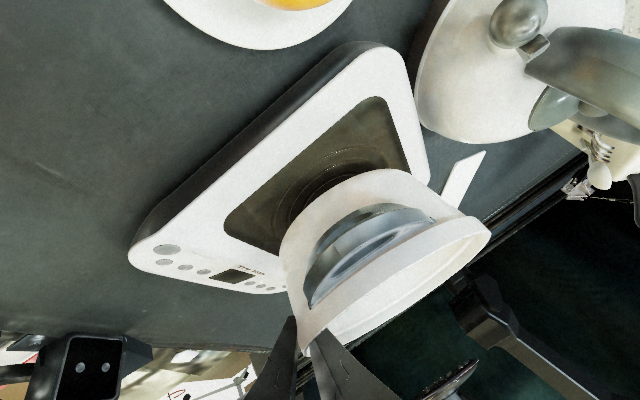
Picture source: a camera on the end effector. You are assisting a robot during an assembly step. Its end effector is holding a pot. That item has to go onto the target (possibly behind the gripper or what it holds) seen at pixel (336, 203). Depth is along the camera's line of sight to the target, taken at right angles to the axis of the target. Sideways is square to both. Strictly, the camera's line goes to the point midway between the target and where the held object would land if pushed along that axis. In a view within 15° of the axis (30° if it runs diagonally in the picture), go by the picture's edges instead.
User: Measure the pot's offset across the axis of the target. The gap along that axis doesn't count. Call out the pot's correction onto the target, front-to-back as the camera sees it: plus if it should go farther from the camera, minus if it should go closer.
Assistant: -6.1 mm

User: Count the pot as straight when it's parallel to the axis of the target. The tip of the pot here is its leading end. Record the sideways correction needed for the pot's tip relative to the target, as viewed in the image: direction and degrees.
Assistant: Left, 2°

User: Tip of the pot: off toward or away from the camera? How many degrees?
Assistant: Toward, 3°

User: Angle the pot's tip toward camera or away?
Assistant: away
